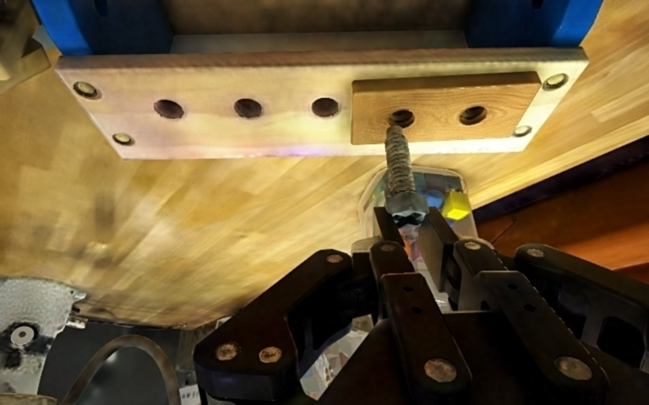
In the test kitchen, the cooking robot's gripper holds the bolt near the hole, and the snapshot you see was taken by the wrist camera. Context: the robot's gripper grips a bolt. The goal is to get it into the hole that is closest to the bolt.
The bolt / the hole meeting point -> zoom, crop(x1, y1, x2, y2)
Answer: crop(340, 90, 450, 200)
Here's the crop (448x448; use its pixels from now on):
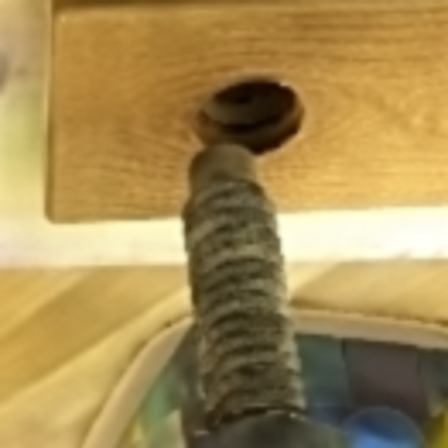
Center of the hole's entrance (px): [248, 120]
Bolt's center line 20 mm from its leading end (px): [239, 295]
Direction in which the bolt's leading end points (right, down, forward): [-0.01, -0.87, 0.49]
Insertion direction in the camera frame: [-0.03, -0.87, 0.49]
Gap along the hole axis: 6 mm
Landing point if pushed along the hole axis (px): [215, 125]
